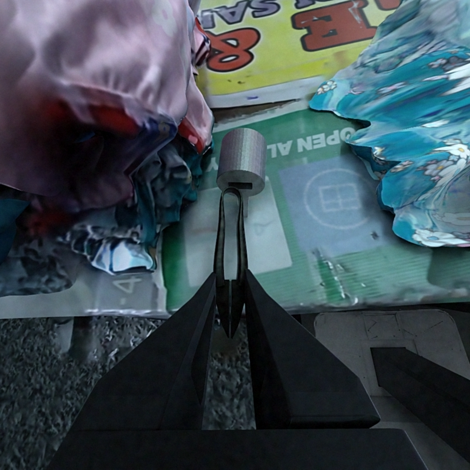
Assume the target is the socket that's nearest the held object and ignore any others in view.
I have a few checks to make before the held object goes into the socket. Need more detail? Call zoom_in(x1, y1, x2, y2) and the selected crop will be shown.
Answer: zoom_in(160, 160, 270, 270)
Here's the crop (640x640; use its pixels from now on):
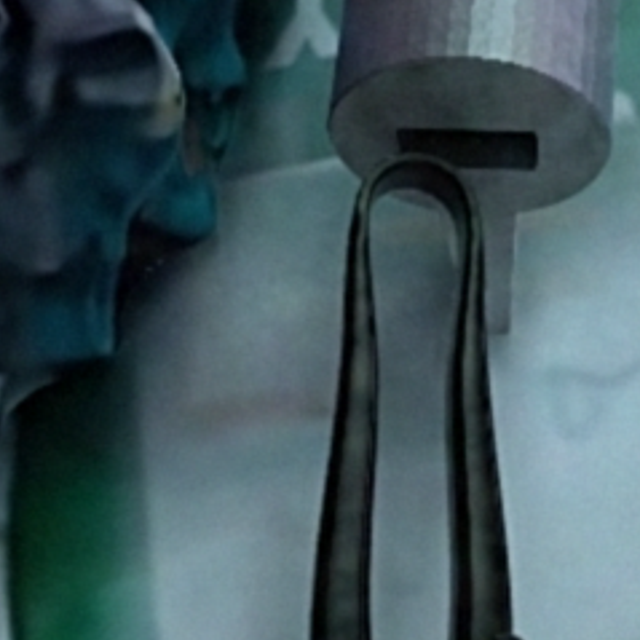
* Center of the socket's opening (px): [468, 149]
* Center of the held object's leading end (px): [414, 165]
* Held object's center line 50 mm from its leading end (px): [412, 535]
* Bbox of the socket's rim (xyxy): [394, 127, 538, 170]
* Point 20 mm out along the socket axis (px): [454, 289]
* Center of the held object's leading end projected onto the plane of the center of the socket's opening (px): [416, 152]
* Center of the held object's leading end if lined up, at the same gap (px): [466, 162]

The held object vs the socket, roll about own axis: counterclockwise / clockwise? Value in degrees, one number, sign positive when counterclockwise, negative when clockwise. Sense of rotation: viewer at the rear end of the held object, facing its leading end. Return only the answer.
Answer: -17

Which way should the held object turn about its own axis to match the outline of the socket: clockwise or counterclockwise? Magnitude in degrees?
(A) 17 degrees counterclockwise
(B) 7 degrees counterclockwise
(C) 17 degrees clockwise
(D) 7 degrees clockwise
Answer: A

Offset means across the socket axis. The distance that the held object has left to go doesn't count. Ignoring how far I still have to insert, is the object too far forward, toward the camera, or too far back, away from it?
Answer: It's too far back.

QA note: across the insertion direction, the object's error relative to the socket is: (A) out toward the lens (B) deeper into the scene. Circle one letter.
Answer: B

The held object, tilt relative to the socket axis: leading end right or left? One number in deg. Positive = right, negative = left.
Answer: -5

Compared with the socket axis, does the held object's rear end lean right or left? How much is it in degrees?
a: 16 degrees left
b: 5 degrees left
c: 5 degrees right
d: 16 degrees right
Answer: c
